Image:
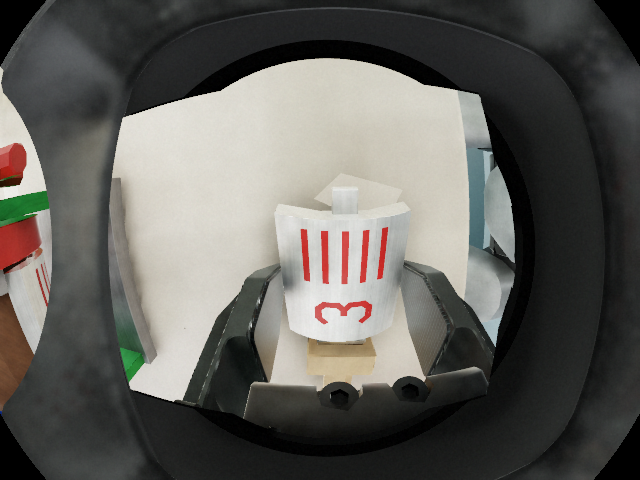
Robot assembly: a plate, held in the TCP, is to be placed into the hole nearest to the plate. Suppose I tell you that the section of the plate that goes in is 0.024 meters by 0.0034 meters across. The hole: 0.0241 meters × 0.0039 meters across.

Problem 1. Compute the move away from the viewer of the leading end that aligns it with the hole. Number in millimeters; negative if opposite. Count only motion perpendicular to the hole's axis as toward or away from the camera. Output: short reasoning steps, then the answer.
Leading end at x=341, y=342, hole at x=340, y=342
Gap along the axis ≈ 1.6 mm
Pushed straight in, it lands at x=340, y=344
Its miss has a component of 2.4 px toward the viewer
Scale that way ≈ 1.18 px/mm
Offset = 2.4 / 1.18 = 2.0 mm
Answer: 2.0
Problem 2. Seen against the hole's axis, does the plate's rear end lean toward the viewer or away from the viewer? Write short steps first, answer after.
If it were straight, the plate would be seen about 52° from end-on
It's seen about 39° from end-on
Its rear end leans 52 - 39 = 13° toward the viewer, so its leading end points away from the viewer
Answer: Toward
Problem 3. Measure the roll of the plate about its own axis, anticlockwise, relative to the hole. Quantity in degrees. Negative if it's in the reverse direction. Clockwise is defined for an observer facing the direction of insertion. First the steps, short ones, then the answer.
Across its leading end, its midline runs from x=317, y=342 to x=364, y=341
Matched to the hole, that would run from x=317, y=343 to x=364, y=340
So it's rolled about 1° clockwise
Answer: -1
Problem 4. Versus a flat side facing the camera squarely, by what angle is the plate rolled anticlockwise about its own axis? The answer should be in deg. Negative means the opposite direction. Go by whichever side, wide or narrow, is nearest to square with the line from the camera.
5
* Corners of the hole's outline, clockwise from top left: x=317, y=339, x=363, y=339, x=364, y=344, x=317, y=344
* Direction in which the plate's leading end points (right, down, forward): [0.03, 0.89, 0.46]
